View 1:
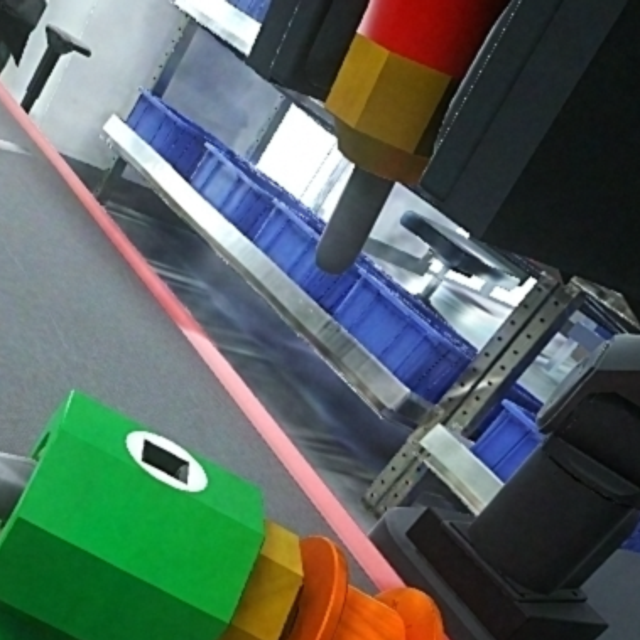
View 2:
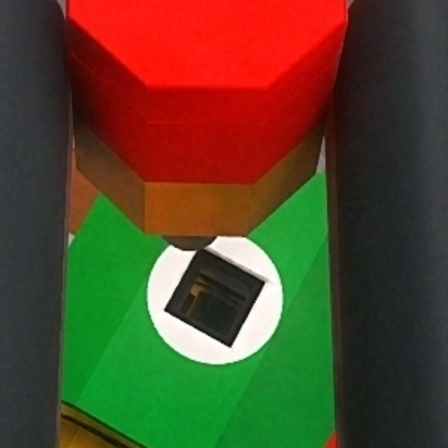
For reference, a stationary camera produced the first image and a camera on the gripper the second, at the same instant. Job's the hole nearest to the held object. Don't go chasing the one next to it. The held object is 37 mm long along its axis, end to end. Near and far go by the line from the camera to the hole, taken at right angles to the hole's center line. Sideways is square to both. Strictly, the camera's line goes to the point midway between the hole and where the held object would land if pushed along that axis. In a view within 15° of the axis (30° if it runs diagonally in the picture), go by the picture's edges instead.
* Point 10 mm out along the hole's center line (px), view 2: (219, 274)
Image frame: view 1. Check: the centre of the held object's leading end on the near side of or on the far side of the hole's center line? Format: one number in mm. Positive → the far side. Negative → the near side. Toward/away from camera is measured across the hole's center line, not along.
-1
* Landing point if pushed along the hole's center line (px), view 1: (186, 478)
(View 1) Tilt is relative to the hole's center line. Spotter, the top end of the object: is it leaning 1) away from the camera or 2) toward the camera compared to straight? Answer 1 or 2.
2
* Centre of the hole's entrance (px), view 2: (215, 295)
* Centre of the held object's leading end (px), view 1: (327, 269)
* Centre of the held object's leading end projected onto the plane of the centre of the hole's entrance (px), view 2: (179, 313)
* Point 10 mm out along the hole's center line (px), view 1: (203, 404)
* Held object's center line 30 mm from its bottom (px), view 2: (201, 30)
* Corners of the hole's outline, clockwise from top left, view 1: (147, 439), (188, 460), (186, 482), (143, 460)
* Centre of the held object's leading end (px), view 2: (188, 231)
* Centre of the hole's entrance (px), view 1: (166, 460)
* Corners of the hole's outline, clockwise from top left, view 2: (201, 249), (262, 282), (229, 343), (168, 308)
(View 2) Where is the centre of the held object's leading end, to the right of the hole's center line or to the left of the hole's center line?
Left
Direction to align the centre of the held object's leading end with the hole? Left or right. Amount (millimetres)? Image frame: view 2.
Right, 4 mm
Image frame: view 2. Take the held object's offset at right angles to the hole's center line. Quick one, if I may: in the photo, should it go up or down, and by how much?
Up, 2 mm
